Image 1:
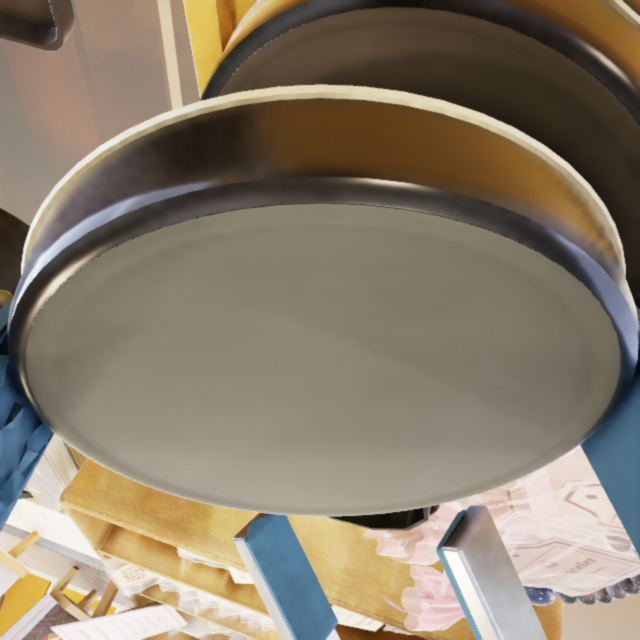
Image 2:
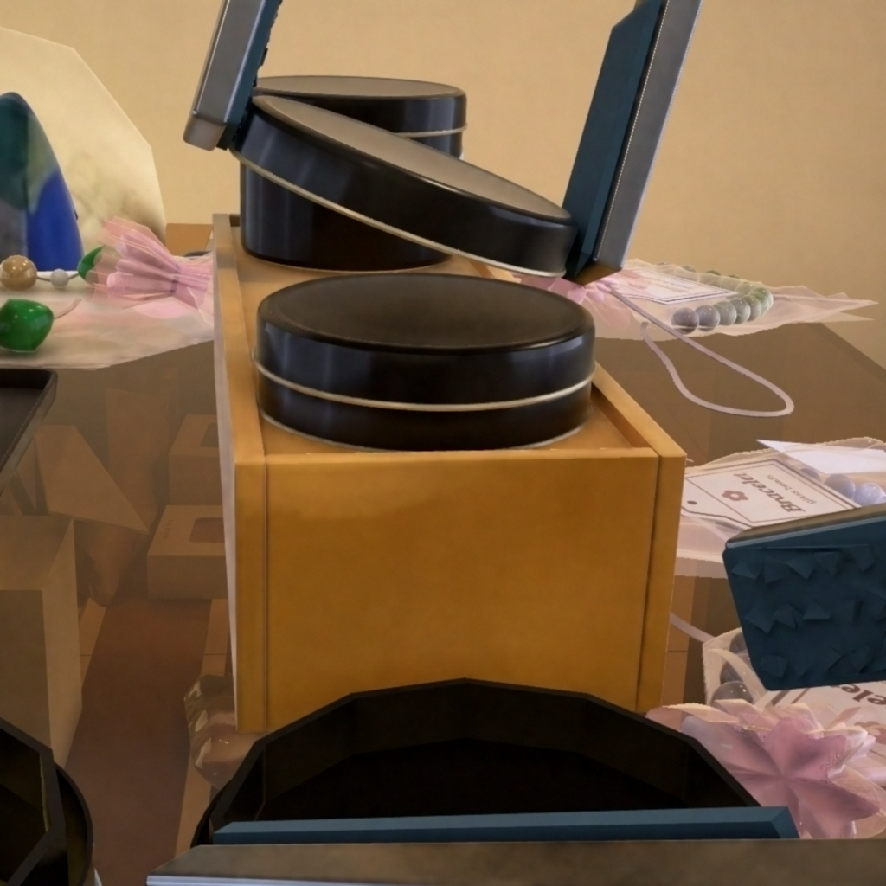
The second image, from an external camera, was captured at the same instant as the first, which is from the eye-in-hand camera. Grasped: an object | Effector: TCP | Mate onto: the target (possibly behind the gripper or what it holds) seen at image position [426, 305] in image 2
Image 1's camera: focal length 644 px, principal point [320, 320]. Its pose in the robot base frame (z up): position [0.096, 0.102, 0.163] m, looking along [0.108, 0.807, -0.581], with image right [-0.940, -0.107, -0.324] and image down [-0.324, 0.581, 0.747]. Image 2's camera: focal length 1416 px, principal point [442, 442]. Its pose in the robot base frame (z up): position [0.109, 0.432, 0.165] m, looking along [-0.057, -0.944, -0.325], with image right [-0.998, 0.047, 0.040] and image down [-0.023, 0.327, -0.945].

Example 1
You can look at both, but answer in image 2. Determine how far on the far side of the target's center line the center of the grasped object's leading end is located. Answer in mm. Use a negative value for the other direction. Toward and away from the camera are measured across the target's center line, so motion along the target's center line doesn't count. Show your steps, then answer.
Image 2: leading end at [398, 209], target at [426, 305]
Image 1: leading end at [322, 335], target at [410, 238]
Let g be the gap along the axis, d the offset away from image 2's camera, and s the offset to the right in image 2
s ≈ -5.9 mm
In image 2 it looks 17.9 mm out along the axis: 0.97 g + 0.23 d = 17.9
In image 1 it looks 14.3 mm out along the axis: 0.71 g - 0.71 d + 0.01 s = 14.3
Solving: g = 18.8 mm, d = -1.4 mm
So: -1.4
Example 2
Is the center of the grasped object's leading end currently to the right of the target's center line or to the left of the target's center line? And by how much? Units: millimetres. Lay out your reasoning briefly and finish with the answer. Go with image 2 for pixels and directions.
Leading end at [398, 209], target at [426, 305]
Gap along the axis ≈ 18.8 mm
Pushed straight on, it lands at [395, 306]
Its miss has a component of 30.8 px to the left
Scale that way ≈ 5.17 px/mm
Offset = 30.8 / 5.17 = 6.0 mm
So: left, 6.0 mm
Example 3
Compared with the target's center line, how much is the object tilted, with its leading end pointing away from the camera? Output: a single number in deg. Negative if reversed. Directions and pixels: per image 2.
-2
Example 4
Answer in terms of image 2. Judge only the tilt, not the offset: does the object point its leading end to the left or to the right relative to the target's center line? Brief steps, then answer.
Leading end at [398, 209]
10 mm back along its center line: [417, 158]
If it were straight, that would be at [400, 155]
The difference has a component of 17.0 px to the right
At about 5.36 px/mm, that's 17.0 / 5.36 = 3.2 mm
Its tail end leans asin(3.2 / 10) = 19° that way, so its leading end points to the left
So: left
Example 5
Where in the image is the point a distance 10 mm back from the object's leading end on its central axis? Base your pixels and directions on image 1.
[322, 409]
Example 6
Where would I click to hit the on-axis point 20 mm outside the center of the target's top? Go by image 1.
[369, 354]
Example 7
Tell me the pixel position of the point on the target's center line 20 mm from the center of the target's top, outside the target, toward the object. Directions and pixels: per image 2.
[430, 202]
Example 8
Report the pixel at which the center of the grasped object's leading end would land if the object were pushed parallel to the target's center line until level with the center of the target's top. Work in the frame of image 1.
[366, 230]
